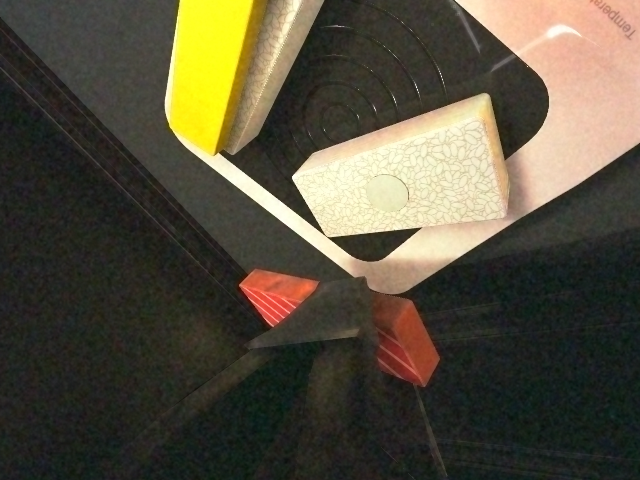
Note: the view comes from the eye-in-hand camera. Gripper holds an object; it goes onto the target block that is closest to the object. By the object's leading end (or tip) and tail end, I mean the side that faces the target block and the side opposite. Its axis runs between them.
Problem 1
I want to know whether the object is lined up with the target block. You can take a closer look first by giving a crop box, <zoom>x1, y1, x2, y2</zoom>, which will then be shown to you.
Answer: <zoom>220, 60, 610, 450</zoom>
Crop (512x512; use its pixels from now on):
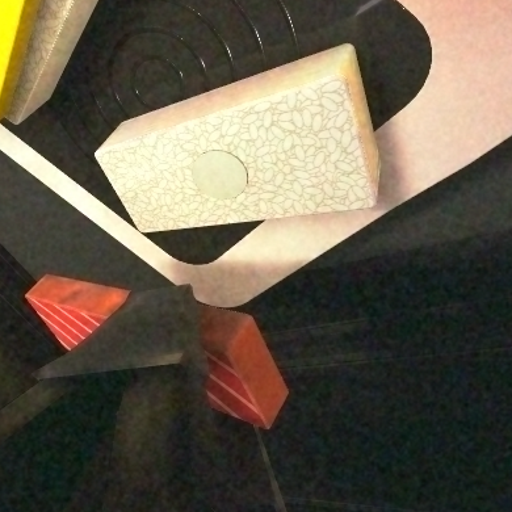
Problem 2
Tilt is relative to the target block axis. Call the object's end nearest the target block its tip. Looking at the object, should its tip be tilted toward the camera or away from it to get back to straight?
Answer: away
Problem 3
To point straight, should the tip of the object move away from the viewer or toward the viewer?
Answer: away
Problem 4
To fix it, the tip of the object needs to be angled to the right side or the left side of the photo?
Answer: It needs to be angled to the left side.
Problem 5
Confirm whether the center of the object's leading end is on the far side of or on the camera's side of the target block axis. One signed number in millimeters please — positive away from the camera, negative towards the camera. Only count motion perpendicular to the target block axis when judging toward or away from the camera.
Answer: +25.3
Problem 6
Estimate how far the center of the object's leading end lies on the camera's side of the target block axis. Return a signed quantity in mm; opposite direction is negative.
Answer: -25.3
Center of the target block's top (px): (219, 177)
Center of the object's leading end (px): (146, 321)
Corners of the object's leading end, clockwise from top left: (46, 272), (254, 312), (291, 392), (85, 326)
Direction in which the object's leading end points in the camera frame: [0.59, -0.63, 0.49]
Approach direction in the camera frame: [0.40, -0.63, 0.67]
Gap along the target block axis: 36.4 mm
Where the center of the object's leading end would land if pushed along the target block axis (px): (190, 235)
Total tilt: 15°
